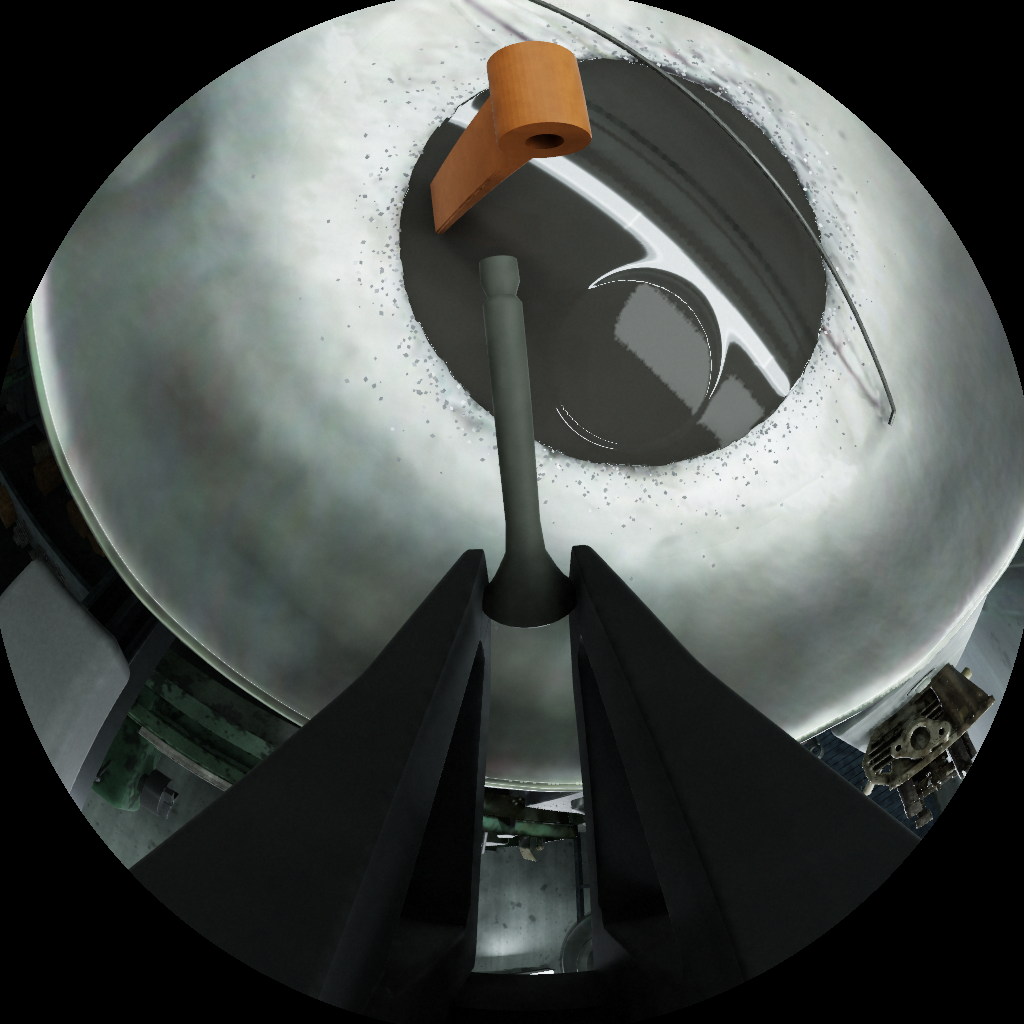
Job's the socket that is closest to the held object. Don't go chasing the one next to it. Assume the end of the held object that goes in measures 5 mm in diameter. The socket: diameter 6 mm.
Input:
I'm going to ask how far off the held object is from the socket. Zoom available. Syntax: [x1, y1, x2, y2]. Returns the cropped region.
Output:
[160, 70, 670, 580]
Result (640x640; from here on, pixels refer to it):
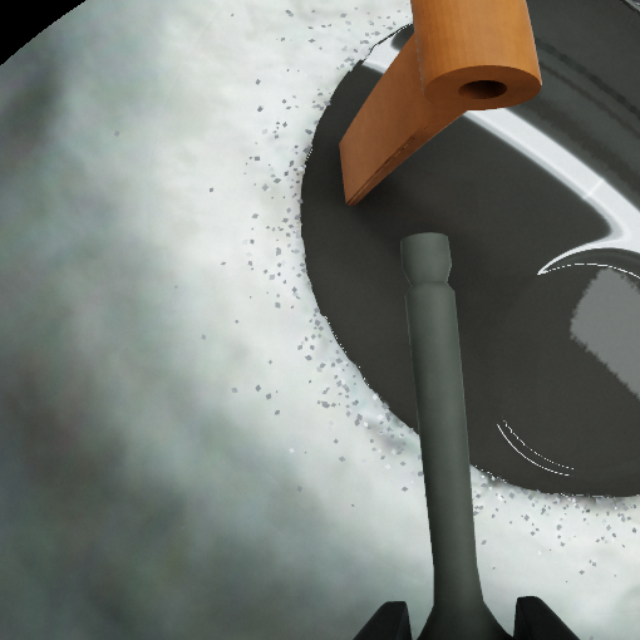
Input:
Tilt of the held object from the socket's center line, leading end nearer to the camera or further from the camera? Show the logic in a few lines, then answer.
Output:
Leading end at (424, 239)
30 mm back along its center line: (451, 517)
If it were straight, that would be at (452, 503)
The difference has a component of 17.6 px nearer to the camera
At about 3.85 px/mm, that's 17.6 / 3.85 = 4.6 mm
Its back end leans asin(4.6 / 30) = 9° that way, so its leading end points further from the camera
So: Further
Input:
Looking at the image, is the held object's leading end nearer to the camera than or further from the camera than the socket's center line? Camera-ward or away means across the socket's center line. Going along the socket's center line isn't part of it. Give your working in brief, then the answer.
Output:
Leading end at (424, 239), socket at (482, 90)
Gap along the axis ≈ 22.2 mm
Pushed straight in, it lands at (403, 62)
Its miss has a component of 35.2 px nearer to the camera
Scale that way ≈ 3.6 px/mm
Offset = 35.2 / 3.6 = 9.8 mm
So: Nearer
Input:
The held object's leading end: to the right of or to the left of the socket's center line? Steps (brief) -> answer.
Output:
Leading end at (424, 239), socket at (482, 90)
Gap along the axis ≈ 22.2 mm
Pushed straight in, it lands at (403, 62)
Its miss has a component of 74.6 px to the left
Scale that way ≈ 8.95 px/mm
Offset = 74.6 / 8.95 = 8.3 mm
So: Left
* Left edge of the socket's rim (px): (457, 91)
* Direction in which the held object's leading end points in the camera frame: [-0.09, -0.92, -0.38]
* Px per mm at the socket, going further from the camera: 3.1
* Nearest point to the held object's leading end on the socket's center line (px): (501, 245)
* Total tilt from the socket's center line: 9 degrees
